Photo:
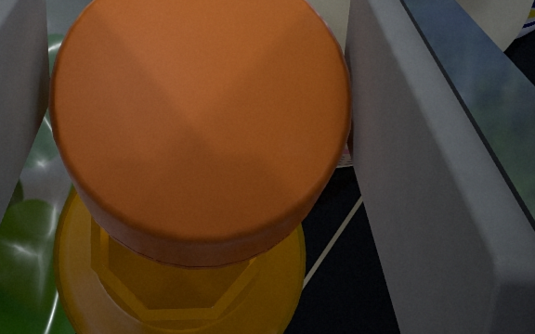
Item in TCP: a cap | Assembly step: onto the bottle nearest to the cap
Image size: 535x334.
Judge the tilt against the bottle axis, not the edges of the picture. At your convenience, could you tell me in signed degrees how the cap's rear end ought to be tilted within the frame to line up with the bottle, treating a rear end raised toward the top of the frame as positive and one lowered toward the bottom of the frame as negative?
-4°
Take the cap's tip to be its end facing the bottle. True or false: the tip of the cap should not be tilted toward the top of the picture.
False
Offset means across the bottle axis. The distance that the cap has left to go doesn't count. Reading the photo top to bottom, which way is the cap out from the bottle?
Toward the top
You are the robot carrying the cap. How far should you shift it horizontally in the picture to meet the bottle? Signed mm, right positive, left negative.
-3 mm
